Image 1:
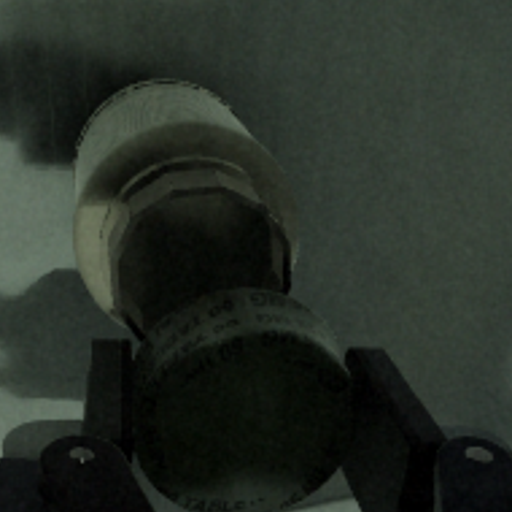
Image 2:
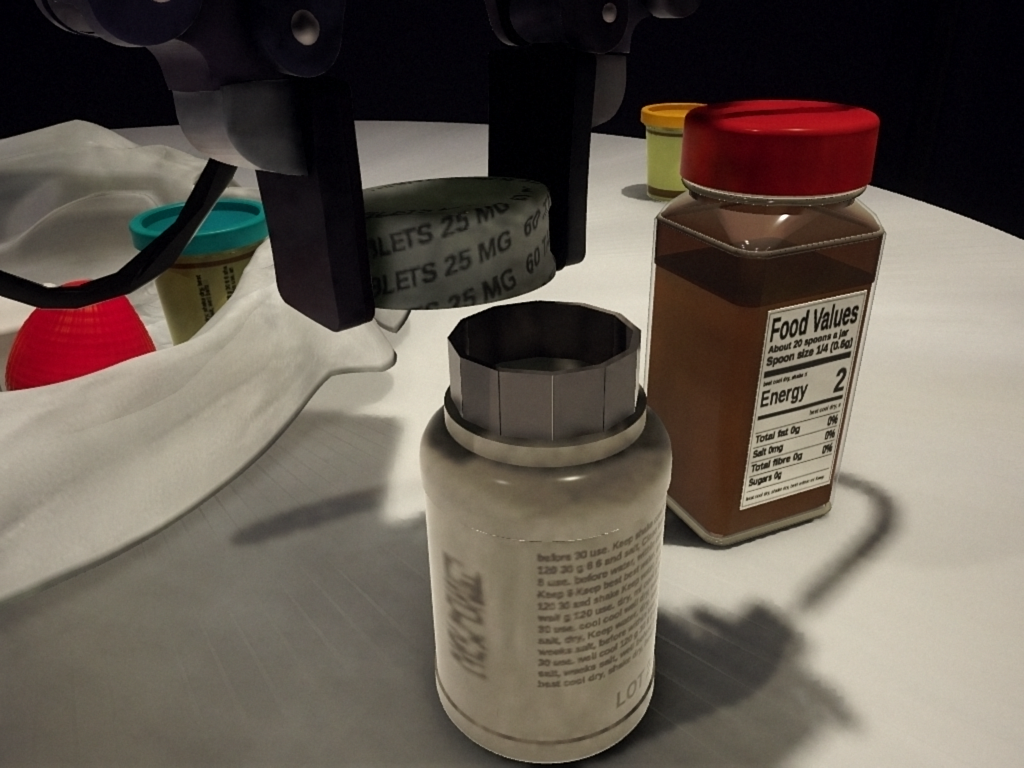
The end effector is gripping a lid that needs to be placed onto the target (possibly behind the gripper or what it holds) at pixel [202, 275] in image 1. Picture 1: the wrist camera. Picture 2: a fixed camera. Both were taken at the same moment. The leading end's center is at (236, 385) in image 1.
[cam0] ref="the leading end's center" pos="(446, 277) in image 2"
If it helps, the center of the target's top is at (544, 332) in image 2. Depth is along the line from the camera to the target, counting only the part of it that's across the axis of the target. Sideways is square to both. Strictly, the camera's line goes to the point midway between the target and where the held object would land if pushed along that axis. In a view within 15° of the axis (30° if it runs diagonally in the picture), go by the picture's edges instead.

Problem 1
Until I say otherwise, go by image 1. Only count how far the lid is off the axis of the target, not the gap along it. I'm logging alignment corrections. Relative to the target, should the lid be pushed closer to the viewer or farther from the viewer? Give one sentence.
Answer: It should be pushed closer to the viewer.
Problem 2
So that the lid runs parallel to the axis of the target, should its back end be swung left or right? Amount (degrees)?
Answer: Right, 3°
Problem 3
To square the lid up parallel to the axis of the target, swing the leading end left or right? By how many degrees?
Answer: Left, 3°
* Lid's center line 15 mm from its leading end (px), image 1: (248, 433)
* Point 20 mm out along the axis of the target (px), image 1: (217, 319)
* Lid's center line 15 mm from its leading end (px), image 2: (438, 193)
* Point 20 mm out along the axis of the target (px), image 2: (544, 220)
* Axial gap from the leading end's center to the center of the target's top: 7.1 mm
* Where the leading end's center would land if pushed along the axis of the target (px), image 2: (448, 313)
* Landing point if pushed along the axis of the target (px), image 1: (230, 368)
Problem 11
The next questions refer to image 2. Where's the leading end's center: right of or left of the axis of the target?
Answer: Left
